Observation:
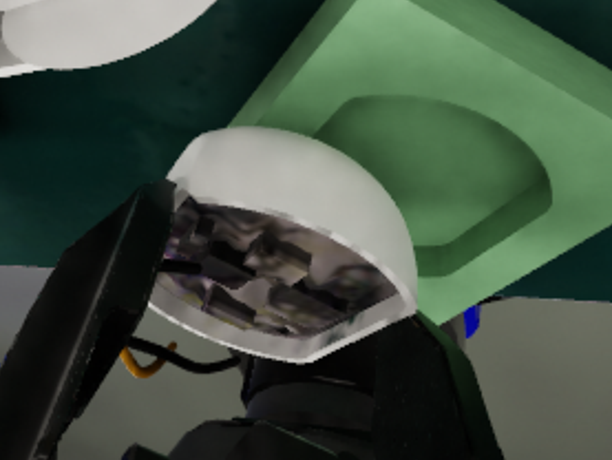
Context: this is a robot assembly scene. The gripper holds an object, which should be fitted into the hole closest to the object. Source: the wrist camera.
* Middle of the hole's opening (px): [402, 197]
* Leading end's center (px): [282, 193]
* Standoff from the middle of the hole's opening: 5.9 mm
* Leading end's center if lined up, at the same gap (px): [402, 214]
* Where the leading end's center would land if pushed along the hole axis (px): [285, 176]

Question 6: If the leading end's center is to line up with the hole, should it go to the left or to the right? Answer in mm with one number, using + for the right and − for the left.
34.6

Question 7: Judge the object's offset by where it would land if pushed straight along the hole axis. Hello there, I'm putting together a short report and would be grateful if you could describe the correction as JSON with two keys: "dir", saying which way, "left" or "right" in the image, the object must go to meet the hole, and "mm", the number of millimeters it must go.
{"dir": "right", "mm": 34.6}

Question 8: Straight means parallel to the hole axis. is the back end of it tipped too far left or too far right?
left

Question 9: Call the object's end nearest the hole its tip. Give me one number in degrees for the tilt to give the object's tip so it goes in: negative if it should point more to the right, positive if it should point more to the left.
+3°

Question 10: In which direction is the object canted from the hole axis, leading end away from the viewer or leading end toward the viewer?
Toward

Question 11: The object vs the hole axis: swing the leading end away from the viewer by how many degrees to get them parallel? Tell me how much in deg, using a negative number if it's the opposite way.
4

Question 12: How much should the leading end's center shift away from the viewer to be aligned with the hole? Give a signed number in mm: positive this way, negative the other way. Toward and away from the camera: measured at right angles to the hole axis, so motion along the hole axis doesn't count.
0.6
